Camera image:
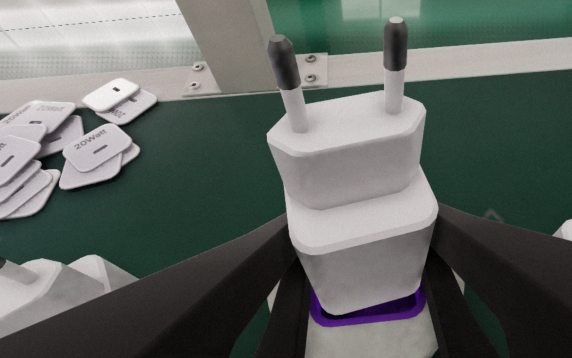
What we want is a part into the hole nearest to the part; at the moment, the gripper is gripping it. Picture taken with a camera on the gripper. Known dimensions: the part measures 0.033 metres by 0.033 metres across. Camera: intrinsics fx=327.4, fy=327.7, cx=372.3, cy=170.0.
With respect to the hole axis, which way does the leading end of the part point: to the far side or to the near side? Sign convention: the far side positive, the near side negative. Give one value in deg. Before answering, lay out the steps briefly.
If it were straight, the part would be seen about 23° from end-on
It's seen about 24° from end-on
Its tail end leans 24 - 23 = 1° to the far side, so its leading end points to the near side
Final answer: -1
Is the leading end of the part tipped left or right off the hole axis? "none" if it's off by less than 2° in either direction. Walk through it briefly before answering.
Leading end at [363, 257]
50 mm back along its center line: [352, 160]
If it were straight, that would be at [351, 165]
The difference has a component of 1.6 px right
At about 4.58 px/mm, that's 1.6 / 4.58 = 0.3 mm
Its tail end leans asin(0.3 / 50) = 0° that way
Final answer: none
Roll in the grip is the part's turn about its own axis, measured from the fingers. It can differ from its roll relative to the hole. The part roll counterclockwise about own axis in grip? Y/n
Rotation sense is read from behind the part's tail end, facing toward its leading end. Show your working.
Across its leading end, its midline runs from [314, 269] to [409, 245]
Square in the fingers, that would run from [314, 261] to [411, 252]
So it's rolled about 10° counterclockwise
Final answer: yes
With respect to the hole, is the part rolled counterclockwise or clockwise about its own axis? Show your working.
Across its leading end, its midline runs from [314, 269] to [409, 245]
Matched to the hole, that would run from [314, 262] to [411, 252]
So it's rolled about 9° counterclockwise
Final answer: counterclockwise
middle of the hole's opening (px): [364, 264]
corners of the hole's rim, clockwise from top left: [316, 225], [405, 216], [422, 310], [315, 321]
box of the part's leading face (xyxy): [308, 206, 426, 320]
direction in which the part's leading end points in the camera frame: [0.02, 0.63, 0.78]
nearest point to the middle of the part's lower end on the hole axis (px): [364, 256]
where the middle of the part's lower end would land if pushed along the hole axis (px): [364, 264]
